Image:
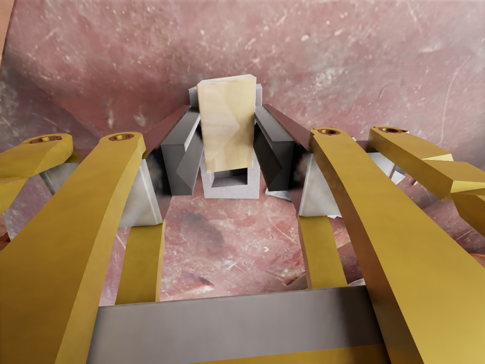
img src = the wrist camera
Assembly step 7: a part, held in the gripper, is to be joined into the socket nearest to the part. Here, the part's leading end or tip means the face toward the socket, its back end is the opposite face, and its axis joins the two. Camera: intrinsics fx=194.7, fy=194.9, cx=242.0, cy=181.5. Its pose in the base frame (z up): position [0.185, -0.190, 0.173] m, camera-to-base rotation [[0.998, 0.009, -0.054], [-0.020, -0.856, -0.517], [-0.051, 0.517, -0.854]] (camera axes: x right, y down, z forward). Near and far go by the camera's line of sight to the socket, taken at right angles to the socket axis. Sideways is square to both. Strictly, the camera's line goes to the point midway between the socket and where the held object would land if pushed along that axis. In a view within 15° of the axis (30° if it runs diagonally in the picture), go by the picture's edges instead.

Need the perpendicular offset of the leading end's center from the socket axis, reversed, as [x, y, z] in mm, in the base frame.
[-2.3, -31.2, 0.0]
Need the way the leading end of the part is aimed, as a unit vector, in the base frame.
[-0.13, 0.02, -0.99]
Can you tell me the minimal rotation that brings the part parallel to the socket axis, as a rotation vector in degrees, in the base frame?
[-1, -8, 0]
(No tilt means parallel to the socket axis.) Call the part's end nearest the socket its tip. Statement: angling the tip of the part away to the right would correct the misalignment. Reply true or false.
true
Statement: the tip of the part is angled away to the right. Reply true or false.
false
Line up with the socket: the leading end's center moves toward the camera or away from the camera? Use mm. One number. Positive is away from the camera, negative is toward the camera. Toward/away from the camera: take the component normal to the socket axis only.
29.8
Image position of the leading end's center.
(227, 118)
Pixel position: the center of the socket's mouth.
(227, 158)
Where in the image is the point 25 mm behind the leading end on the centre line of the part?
(228, 129)
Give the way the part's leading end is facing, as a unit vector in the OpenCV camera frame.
[-0.08, -0.53, 0.85]
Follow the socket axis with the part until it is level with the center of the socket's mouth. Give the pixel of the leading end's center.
(227, 117)
